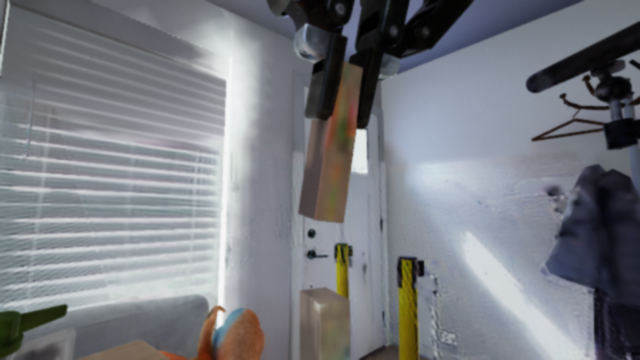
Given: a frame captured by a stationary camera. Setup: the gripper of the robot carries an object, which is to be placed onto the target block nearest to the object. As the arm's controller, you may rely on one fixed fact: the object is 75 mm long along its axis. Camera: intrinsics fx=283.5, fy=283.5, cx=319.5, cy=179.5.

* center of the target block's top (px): (323, 294)
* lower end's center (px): (319, 218)
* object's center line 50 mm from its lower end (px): (333, 120)
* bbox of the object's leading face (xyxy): [297, 213, 344, 223]
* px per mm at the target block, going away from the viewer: 0.6
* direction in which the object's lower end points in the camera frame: [-0.15, 0.99, -0.05]
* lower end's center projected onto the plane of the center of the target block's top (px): (319, 292)
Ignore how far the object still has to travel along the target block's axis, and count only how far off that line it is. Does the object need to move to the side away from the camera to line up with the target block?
No
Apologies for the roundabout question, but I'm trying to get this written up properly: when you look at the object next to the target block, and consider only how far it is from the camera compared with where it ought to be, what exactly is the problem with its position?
It's too far from the camera
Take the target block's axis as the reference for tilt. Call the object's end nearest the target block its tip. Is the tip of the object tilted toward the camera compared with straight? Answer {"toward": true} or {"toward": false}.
{"toward": false}
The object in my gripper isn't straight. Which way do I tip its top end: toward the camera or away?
Away from the camera.
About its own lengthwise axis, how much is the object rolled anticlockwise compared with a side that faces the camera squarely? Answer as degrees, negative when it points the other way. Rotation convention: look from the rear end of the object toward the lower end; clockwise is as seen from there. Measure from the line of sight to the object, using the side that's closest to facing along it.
23
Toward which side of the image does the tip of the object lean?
Left
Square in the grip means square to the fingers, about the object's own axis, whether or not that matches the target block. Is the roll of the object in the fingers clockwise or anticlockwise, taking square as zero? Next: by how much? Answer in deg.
clockwise, 1 degree
